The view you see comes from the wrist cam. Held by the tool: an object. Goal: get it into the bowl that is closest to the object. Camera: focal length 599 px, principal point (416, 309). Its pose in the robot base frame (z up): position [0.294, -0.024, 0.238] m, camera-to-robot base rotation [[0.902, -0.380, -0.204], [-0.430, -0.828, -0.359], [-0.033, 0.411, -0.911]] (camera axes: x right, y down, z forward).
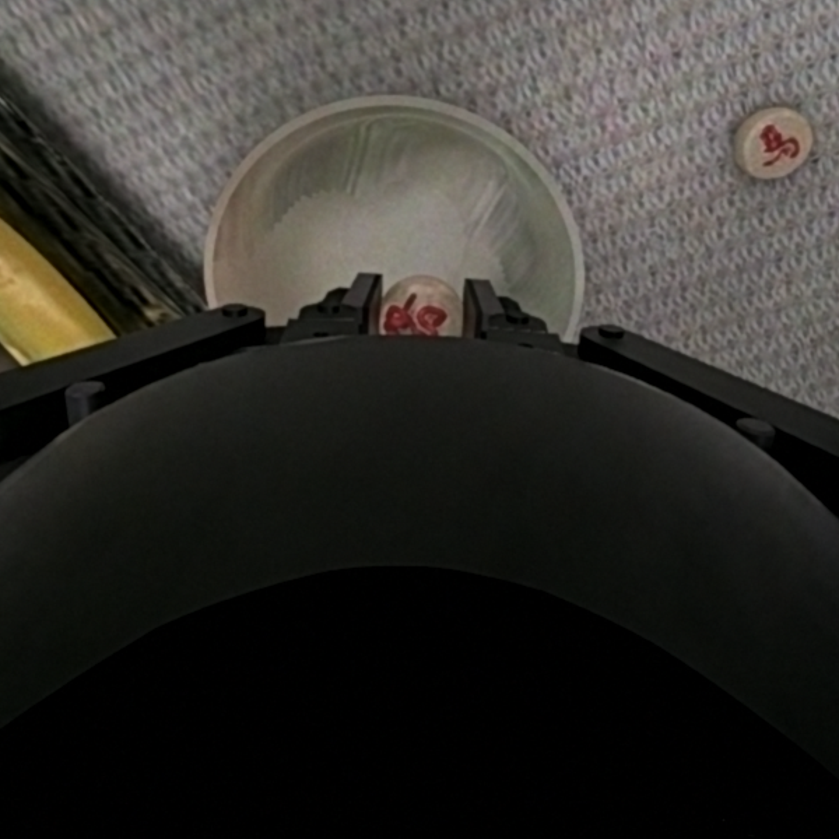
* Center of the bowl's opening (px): (392, 294)
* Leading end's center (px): (421, 312)
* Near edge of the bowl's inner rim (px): (413, 107)
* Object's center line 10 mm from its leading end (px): (421, 324)
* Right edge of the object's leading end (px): (461, 316)
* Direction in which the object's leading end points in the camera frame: [0.02, -0.35, 0.94]
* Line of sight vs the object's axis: 21 degrees
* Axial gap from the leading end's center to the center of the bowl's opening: 15.7 mm
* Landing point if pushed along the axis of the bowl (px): (422, 291)

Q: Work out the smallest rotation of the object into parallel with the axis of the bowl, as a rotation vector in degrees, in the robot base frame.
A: [3, -2, 0]

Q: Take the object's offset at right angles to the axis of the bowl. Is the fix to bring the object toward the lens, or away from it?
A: Away from the lens, 2.4 mm.

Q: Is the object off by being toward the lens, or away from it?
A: Toward the lens, 2.4 mm.

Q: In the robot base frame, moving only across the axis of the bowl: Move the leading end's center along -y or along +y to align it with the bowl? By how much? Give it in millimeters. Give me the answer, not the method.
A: +y, 3.0 mm

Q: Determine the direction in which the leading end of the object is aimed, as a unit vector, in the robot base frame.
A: [-0.04, -0.05, -1.00]

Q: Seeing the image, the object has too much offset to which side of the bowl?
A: The right

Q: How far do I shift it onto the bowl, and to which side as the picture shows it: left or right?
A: 9.3 mm to the left

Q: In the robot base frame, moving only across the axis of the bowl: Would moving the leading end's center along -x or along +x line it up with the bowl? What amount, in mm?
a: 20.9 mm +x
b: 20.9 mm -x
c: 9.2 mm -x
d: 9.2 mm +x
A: c
